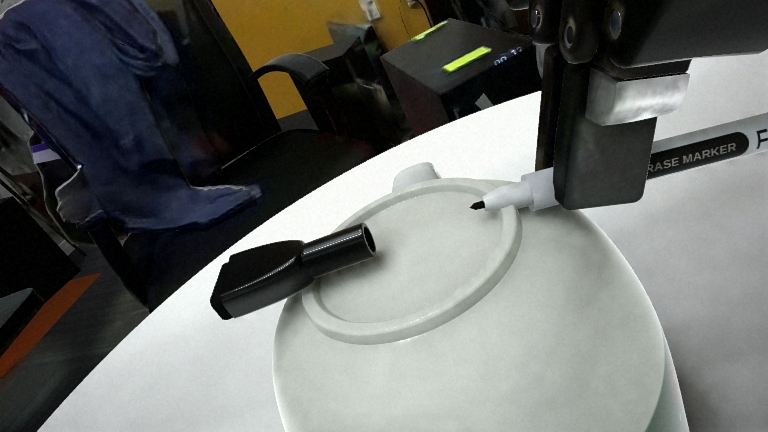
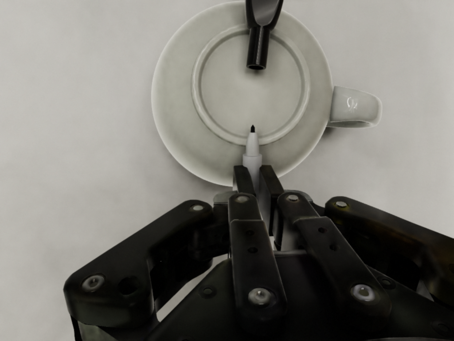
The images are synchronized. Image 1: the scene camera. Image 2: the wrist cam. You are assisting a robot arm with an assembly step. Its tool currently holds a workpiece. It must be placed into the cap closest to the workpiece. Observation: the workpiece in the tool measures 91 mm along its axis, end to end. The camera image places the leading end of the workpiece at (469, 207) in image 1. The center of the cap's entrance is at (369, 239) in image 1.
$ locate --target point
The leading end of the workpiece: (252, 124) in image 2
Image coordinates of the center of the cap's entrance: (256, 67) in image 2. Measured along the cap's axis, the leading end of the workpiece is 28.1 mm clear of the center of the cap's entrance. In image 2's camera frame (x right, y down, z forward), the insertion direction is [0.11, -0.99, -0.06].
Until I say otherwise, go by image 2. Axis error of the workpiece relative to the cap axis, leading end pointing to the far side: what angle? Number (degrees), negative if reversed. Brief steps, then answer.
If it were straight, the workpiece would be seen about 85° from end-on
It's seen about 97° from end-on
Its rear end leans 97 - 85 = 12° to the far side, so its leading end points to the near side
=> -12
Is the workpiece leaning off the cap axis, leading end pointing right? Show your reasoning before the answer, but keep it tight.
Leading end at (252, 124)
20 mm back along its center line: (252, 162)
If it were straight, that would be at (248, 162)
The difference has a component of 3.7 px right
At about 1.9 px/mm, that's 3.7 / 1.9 = 1.9 mm
Its rear end leans asin(1.9 / 20) = 5° that way, so its leading end points left
=> No
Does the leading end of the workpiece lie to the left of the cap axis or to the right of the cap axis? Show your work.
Leading end at (252, 124), cap at (256, 67)
Gap along the axis ≈ 28.1 mm
Pushed straight in, it lands at (259, 69)
Its miss has a component of 3.4 px right
Scale that way ≈ 1.98 px/mm
Offset = 3.4 / 1.98 = 1.7 mm
=> Right
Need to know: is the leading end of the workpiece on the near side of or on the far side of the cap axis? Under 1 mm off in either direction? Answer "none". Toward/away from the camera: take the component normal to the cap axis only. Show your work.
Image 2: leading end at (252, 124), cap at (256, 67)
Image 1: leading end at (469, 207), cap at (369, 239)
Let g be the gap along the axis, d the offset away from image 2's camera, and s the offset to the right in image 2
s ≈ 1.7 mm
In image 2 it looks 27.9 mm out along the axis: 0.97 g + 0.26 d = 27.9
In image 1 it looks 1.1 mm across the axis (down is positive): 0.76 d - 0.65 s = 1.1
Solving: g = 28.0 mm, d = 2.9 mm
=> Far side
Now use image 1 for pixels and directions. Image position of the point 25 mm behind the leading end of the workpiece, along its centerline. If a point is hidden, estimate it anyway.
(559, 184)
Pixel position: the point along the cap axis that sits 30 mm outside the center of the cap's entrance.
(474, 201)
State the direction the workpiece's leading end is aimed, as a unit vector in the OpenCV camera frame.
[-0.97, 0.25, 0.00]
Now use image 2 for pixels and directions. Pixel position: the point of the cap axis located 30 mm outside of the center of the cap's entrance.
(249, 127)
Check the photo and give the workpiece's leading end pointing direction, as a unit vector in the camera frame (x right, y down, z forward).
[0.00, -0.97, -0.26]
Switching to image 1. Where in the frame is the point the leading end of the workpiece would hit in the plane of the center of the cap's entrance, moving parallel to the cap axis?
(373, 242)
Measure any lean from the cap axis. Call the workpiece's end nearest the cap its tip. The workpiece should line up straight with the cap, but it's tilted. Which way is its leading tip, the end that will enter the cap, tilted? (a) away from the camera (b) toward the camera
b
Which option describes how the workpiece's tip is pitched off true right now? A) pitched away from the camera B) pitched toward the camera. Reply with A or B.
B
